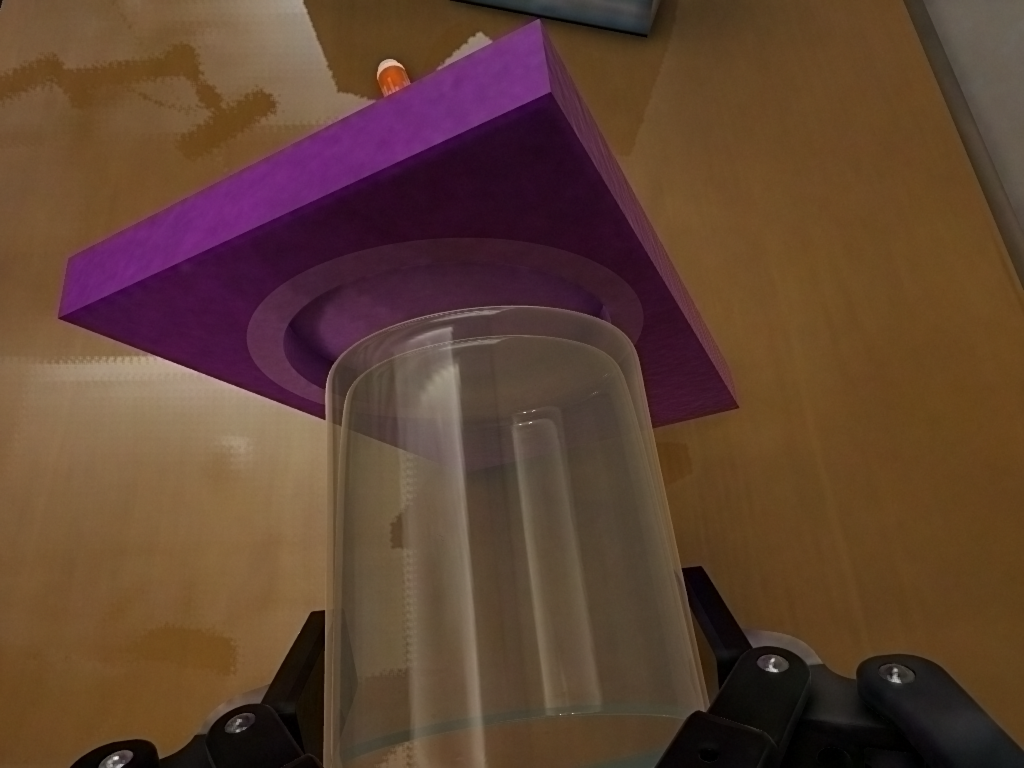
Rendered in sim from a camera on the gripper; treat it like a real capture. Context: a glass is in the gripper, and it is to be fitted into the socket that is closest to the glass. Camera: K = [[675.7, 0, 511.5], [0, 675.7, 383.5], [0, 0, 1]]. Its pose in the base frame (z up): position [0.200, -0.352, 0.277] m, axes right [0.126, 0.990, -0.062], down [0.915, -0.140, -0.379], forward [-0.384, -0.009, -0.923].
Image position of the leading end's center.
(482, 365)
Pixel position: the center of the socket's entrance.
(451, 351)
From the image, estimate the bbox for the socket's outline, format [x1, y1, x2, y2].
[283, 261, 611, 408]
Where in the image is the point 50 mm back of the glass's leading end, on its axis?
(502, 564)
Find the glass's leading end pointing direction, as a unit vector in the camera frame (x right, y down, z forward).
[-0.11, -0.94, 0.33]
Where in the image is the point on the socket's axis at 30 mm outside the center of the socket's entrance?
(459, 462)
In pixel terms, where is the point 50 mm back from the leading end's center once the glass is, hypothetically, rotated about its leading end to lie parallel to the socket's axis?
(500, 563)
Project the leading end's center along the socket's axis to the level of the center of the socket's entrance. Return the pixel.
(481, 349)
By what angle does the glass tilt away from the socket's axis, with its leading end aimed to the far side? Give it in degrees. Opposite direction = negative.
-3
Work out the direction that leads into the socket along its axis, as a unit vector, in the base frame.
[-1.00, 0.03, 0.00]
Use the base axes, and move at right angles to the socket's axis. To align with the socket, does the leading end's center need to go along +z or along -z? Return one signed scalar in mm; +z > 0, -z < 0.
1.0
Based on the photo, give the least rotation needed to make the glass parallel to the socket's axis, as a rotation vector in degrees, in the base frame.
[0, -4, 0]
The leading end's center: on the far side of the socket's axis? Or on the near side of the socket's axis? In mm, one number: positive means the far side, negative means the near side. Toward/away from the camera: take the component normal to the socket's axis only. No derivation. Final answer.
0.3
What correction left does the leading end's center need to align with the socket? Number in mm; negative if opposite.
7.6
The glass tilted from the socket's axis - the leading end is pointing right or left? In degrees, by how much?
left, 1 deg
